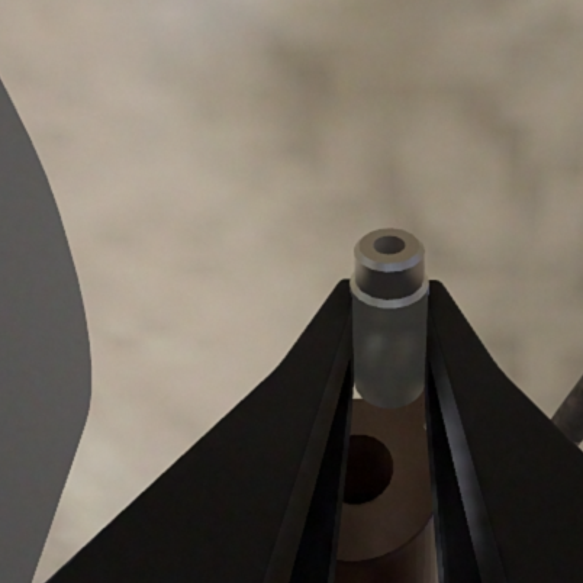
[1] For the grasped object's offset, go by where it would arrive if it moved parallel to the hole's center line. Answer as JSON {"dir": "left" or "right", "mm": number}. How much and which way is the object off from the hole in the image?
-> {"dir": "right", "mm": 8}

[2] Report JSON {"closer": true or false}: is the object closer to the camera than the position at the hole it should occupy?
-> {"closer": true}

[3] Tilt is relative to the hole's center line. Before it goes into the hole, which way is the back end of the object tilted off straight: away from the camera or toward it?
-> The back end is tilted 2.2° toward the camera.

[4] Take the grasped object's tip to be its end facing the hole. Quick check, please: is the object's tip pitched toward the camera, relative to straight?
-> No
